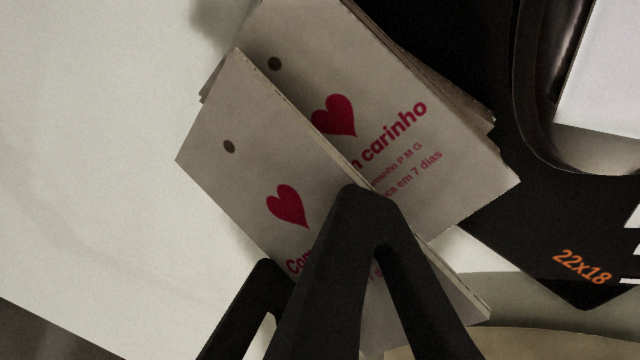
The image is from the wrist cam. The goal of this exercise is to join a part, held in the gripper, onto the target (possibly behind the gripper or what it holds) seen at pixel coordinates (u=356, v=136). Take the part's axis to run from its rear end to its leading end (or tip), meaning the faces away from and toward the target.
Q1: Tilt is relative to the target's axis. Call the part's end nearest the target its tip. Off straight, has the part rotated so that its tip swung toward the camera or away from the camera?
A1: Toward the camera
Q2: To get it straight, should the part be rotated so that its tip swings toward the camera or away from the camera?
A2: Away from the camera
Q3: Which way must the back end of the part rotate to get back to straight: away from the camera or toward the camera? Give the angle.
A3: Toward the camera, 6°
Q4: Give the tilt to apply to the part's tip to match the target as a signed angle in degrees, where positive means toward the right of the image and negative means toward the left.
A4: -18°
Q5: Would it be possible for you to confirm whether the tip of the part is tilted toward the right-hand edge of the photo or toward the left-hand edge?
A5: It is tilted toward the right-hand edge.
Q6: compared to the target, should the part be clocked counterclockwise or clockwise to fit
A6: clockwise
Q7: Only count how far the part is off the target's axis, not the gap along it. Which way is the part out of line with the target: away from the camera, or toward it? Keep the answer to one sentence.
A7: It is out of line away from the camera.
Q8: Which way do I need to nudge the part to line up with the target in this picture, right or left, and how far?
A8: Right, 4.8 mm
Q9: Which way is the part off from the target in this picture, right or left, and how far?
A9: Left, 4.8 mm
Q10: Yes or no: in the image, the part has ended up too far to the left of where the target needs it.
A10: Yes
